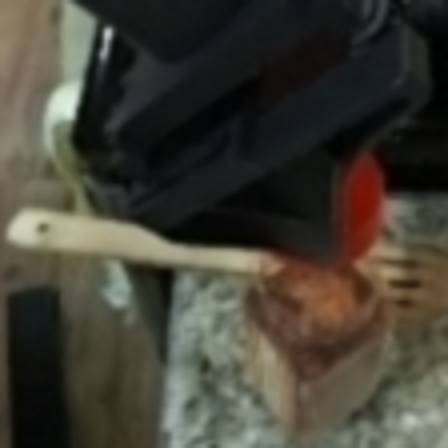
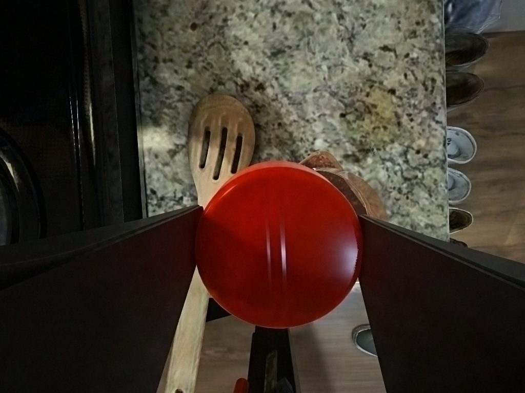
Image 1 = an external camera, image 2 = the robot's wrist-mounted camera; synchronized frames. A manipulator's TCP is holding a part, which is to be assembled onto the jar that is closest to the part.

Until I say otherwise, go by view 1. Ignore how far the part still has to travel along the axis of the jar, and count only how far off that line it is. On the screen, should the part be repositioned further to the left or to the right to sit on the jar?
It should be repositioned further to the right.

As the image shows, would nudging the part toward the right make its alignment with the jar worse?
No

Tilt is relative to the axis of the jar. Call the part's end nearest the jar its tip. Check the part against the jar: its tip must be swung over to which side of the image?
Left

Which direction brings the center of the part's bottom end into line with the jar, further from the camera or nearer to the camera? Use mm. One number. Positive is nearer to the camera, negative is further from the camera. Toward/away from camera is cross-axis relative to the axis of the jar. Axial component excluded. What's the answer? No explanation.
+20.8
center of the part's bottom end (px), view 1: [320, 215]
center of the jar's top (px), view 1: [321, 263]
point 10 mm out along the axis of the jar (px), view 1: [322, 250]
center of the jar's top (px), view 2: [327, 229]
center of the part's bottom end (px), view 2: [277, 232]
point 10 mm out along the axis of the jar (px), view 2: [332, 234]
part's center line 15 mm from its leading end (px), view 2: [278, 246]
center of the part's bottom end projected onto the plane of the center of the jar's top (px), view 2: [276, 230]
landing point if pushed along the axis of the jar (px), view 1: [320, 222]
